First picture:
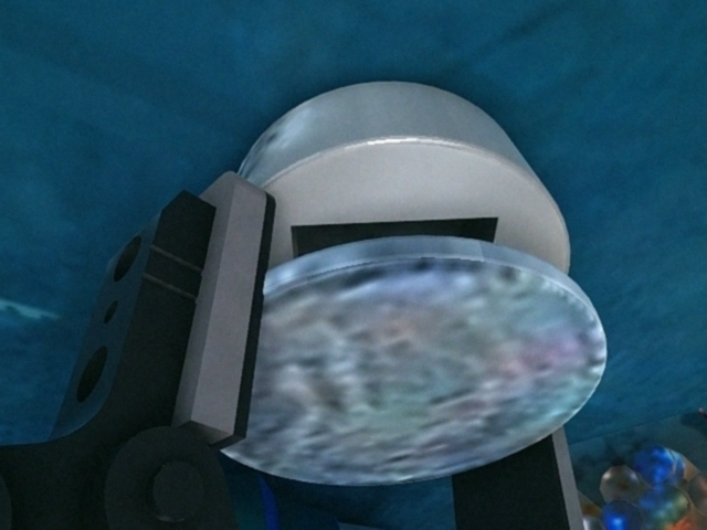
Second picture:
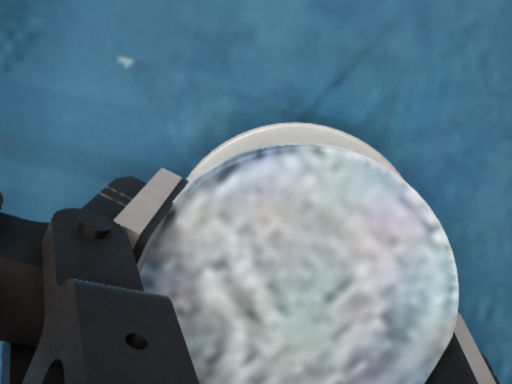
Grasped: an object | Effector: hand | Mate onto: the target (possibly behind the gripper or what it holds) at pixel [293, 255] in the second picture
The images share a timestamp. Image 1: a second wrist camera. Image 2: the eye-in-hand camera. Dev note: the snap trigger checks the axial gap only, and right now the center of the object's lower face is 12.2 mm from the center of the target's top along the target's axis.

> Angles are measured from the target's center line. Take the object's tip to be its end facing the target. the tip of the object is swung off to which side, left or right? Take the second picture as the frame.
left
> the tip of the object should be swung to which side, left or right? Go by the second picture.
right
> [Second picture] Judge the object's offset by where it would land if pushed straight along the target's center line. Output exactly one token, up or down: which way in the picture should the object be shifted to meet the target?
up
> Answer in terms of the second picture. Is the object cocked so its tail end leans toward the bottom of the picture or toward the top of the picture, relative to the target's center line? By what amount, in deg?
5° down
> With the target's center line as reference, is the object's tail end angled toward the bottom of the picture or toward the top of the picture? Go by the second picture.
Down
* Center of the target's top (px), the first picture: (391,295)
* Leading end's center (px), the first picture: (392,375)
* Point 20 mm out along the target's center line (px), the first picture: (407,392)
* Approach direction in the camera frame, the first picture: [-0.07, -0.67, 0.74]
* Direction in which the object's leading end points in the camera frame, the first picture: [-0.07, -0.74, 0.67]
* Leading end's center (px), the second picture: (296,295)
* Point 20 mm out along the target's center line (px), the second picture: (294,278)
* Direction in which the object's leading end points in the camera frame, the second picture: [0.02, -0.21, 0.98]
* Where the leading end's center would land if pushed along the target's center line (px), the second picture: (295,280)
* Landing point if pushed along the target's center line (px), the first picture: (384,319)
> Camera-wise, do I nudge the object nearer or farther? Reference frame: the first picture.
nearer
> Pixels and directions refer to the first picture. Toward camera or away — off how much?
6 mm away from the camera.
